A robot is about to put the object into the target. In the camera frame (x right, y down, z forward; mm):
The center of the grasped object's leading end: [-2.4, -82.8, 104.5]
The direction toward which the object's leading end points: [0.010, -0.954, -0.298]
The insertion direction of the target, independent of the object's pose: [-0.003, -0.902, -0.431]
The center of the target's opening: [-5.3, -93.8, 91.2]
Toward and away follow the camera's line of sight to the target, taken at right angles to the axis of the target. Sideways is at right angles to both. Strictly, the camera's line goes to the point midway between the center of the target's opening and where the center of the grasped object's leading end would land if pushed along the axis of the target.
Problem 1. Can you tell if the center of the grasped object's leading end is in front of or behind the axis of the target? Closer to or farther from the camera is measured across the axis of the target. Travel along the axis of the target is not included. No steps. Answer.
behind
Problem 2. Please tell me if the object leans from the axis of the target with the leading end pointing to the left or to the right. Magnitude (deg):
1° right
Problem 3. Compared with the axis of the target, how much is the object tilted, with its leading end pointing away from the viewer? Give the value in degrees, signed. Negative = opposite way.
+8
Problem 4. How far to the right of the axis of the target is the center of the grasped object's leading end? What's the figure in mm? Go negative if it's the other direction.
+3.1
